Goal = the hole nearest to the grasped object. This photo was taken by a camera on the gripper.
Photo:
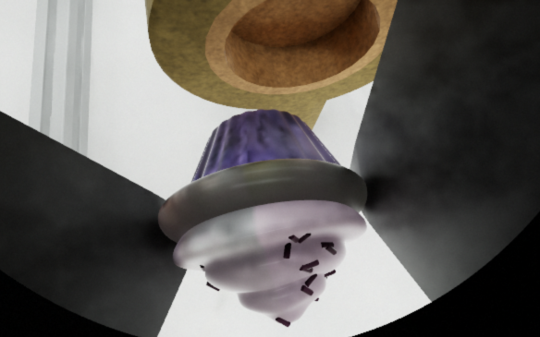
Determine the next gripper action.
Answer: Tilt the grasped object's rear end 11.1° farther from the camera, pivoting on its leading end. Shift the grasped object 16.9 mm right and 11.0 mm closer to the camera. Then guide it straight in.
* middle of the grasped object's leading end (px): (258, 136)
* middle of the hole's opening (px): (302, 48)
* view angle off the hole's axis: 57.4°
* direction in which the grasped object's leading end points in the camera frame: [-0.18, -0.91, 0.36]
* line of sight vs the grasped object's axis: 59.1°
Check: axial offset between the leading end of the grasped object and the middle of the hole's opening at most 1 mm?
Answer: no
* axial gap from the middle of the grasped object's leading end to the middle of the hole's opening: 18.9 mm
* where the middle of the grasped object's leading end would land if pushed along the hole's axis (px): (249, 79)
